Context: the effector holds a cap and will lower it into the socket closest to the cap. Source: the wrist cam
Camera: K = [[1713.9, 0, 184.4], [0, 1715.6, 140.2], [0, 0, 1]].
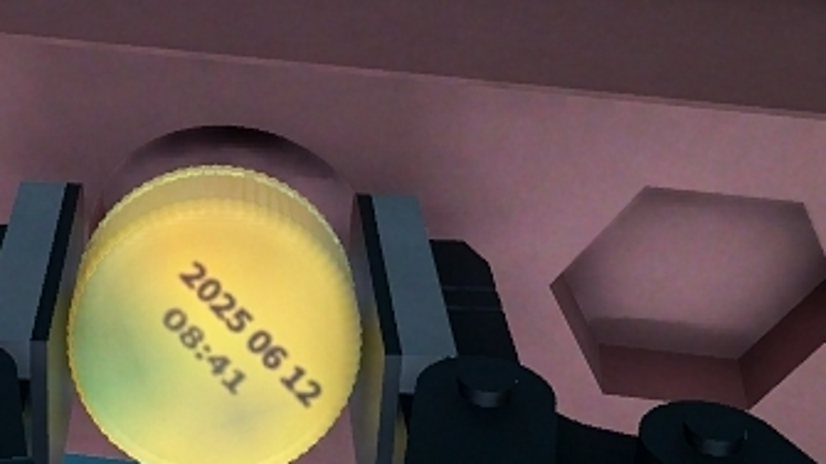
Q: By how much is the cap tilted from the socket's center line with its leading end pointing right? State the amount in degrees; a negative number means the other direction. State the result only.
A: -3

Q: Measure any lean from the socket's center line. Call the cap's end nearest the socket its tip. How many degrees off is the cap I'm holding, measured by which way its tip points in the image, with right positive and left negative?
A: -3°

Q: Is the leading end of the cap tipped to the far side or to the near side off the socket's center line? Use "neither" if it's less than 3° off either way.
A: far side

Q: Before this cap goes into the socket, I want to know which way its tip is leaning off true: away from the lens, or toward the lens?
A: Away from the lens

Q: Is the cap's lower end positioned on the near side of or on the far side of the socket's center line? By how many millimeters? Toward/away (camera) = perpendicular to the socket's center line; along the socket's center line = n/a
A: near side, 4.2 mm

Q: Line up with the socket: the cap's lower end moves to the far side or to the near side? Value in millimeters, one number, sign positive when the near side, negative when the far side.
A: -4.2
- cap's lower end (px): [214, 301]
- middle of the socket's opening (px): [230, 250]
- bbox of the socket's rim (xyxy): [88, 125, 375, 365]
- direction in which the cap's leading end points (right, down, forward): [0.02, -0.18, 0.98]
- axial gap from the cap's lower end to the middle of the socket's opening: 16.3 mm
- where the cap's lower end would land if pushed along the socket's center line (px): [231, 220]
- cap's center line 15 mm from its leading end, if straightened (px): [195, 386]
